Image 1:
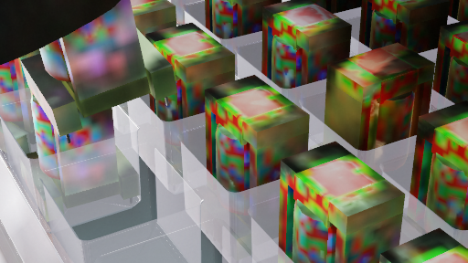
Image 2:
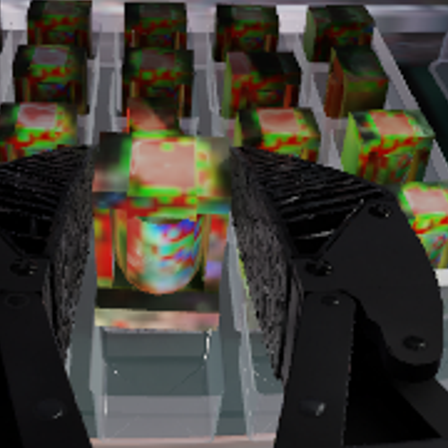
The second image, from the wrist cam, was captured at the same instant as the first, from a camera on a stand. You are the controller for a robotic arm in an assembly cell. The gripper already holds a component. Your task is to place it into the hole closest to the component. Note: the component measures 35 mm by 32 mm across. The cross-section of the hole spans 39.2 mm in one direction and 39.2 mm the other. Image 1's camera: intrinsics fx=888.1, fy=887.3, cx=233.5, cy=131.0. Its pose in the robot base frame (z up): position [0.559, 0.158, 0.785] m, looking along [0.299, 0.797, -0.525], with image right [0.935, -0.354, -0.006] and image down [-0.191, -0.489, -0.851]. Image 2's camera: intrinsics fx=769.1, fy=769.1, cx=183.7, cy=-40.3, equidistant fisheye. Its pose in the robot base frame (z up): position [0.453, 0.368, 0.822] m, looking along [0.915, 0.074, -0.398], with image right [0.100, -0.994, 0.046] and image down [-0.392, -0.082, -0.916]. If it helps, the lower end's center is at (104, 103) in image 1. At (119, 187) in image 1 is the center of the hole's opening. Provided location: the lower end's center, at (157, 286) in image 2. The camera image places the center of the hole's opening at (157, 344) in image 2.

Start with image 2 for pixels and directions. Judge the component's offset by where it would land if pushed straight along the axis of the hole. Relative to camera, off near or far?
Near
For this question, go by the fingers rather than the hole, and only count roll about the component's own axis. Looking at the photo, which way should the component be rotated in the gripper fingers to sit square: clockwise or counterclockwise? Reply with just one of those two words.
counterclockwise
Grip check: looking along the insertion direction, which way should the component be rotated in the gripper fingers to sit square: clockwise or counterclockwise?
Counterclockwise
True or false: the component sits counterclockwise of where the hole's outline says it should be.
False.
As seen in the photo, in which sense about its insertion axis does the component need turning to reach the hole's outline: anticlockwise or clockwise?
anticlockwise
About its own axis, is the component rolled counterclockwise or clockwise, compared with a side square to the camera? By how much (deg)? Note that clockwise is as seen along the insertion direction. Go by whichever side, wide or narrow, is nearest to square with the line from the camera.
0°
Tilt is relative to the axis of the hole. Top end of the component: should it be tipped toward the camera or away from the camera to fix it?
away
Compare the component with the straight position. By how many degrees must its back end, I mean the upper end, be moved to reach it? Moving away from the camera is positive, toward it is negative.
+8°
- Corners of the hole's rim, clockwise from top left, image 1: (36, 173), (152, 140), (207, 202), (81, 243)
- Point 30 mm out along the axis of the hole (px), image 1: (112, 103)
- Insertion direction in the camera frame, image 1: [0.01, 0.85, 0.52]
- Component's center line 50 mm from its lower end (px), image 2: (162, 169)
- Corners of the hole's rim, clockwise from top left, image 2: (95, 296), (217, 297), (227, 395), (89, 394)
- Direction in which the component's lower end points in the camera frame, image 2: [-0.05, 0.85, 0.52]
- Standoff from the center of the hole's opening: 30.3 mm
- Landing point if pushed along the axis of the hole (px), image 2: (155, 349)
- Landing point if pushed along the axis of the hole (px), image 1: (112, 188)
